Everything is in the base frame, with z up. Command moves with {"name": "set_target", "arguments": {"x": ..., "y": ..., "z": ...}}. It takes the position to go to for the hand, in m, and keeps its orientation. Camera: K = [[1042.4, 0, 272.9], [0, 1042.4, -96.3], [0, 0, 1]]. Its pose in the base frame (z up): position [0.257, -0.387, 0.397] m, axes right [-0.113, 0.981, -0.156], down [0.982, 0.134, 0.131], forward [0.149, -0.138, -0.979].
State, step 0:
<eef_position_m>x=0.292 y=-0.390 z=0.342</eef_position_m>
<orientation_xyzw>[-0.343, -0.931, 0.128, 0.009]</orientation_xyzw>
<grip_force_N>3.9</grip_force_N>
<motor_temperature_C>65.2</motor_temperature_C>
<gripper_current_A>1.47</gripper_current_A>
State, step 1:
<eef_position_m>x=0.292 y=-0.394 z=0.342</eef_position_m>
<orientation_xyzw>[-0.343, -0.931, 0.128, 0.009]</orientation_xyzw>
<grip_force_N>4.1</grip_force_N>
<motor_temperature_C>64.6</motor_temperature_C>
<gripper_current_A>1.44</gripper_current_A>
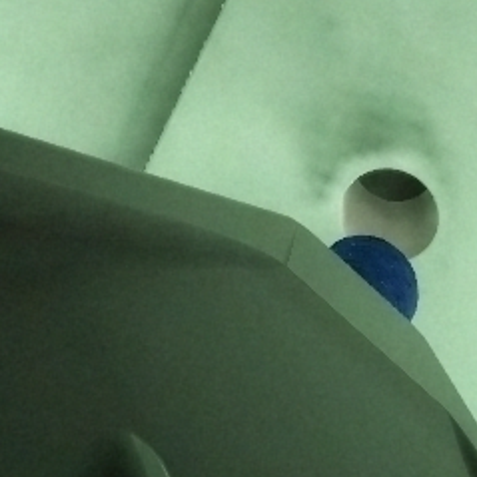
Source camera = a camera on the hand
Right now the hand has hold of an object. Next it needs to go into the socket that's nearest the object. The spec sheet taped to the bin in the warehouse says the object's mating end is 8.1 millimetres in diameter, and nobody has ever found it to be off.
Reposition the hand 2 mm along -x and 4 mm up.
{"name": "set_target", "arguments": {"x": 0.290, "y": -0.394, "z": 0.346}}
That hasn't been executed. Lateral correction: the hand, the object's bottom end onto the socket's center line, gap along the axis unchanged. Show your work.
Now at x=0.292 y=-0.394 z=0.342
Move by x=0.001 y=0.001 z=0.000
x: 0.292 + 0.001 = 0.293
y: -0.394 + 0.001 = -0.393
z: 0.342 + 0.000 = 0.342
=> {"name": "set_target", "arguments": {"x": 0.293, "y": -0.393, "z": 0.342}}
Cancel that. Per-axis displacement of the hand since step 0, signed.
x=0.000 y=-0.004 z=0.000
